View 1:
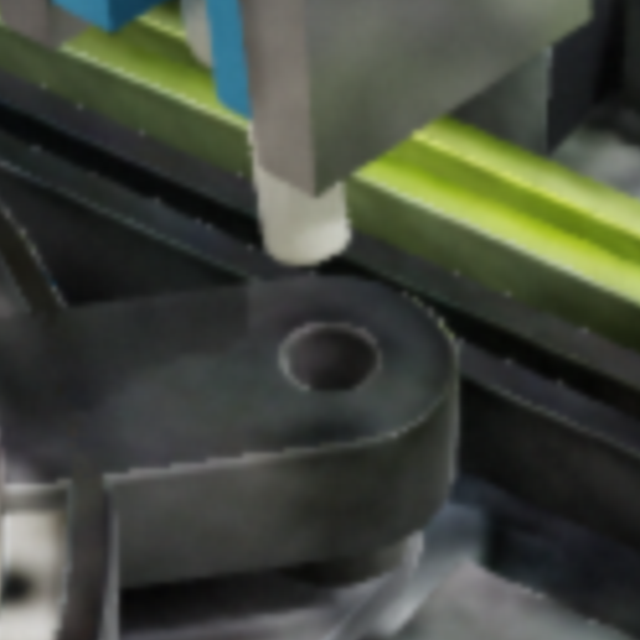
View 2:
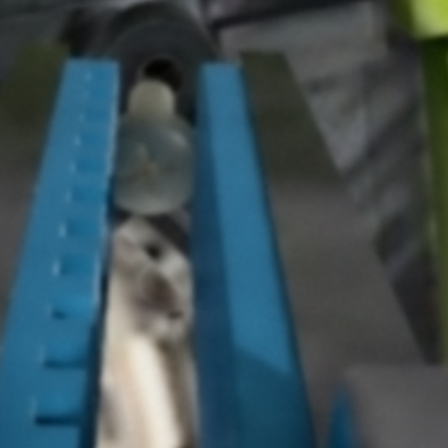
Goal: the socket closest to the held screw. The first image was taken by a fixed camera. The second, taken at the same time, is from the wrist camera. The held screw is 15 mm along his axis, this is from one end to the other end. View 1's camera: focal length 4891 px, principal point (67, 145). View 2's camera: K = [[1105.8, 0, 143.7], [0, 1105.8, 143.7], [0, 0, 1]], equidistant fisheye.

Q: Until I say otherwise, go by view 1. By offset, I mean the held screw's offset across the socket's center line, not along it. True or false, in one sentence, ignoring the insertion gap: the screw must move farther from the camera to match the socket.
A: False, it must not move farther from the camera.

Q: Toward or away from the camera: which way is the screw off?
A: Away from the camera
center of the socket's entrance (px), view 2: (161, 78)
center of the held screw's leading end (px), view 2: (151, 99)
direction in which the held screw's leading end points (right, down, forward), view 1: [0.13, 0.80, 0.59]
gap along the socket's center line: 5.8 mm

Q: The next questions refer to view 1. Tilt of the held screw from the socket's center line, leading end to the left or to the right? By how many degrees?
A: 6 deg right
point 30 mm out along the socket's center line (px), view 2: (211, 215)
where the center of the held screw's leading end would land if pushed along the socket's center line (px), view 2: (144, 78)
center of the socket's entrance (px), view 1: (330, 356)
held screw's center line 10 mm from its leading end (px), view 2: (149, 144)
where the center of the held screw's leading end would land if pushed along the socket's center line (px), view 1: (304, 339)
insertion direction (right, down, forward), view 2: [-0.10, -0.38, 0.92]
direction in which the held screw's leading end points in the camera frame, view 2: [0.02, -0.41, 0.91]
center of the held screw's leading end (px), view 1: (306, 244)

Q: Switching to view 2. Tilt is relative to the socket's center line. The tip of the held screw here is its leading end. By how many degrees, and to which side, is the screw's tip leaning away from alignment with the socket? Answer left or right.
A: 7 degrees, right
